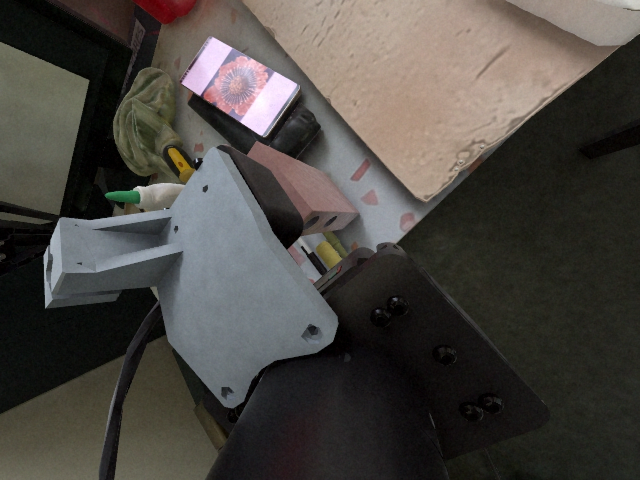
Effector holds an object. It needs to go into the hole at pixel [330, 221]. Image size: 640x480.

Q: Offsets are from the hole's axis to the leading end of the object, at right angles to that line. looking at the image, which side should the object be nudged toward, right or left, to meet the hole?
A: right
